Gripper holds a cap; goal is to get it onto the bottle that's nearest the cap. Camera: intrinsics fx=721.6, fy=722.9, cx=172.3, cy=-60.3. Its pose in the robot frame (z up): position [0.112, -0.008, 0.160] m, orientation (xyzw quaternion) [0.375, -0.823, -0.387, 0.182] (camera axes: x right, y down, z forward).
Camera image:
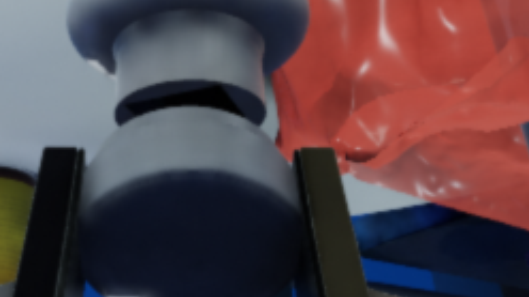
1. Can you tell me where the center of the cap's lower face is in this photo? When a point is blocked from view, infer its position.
(187, 179)
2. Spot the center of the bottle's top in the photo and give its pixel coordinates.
(190, 116)
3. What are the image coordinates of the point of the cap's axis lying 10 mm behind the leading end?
(189, 224)
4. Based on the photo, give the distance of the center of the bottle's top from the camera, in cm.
15.6 cm
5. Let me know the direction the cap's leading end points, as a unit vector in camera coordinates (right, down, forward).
[-0.01, -0.50, 0.87]
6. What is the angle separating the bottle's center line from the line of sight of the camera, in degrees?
64 degrees
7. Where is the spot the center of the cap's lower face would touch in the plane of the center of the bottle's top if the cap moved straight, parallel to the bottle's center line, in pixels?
(186, 99)
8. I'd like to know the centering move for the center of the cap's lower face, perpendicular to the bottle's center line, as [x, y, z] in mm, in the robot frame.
[-6.4, 4.2, 0.0]
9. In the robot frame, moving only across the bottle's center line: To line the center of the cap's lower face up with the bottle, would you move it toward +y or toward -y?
+y
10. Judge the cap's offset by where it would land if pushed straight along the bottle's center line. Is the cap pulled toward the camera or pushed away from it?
pulled
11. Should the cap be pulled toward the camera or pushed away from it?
pushed
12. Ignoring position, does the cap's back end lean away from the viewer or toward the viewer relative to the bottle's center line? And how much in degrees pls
Toward, 21 degrees
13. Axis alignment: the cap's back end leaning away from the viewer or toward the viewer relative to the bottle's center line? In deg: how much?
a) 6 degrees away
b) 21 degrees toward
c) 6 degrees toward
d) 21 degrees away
b
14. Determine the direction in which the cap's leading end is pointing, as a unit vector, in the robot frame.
[-0.27, 0.23, -0.93]
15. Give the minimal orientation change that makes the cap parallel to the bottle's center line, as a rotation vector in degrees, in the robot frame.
[-14, -16, 0]
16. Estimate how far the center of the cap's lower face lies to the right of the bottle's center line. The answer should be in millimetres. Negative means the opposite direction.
-0.8
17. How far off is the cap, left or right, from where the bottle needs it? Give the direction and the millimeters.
0.8 mm left
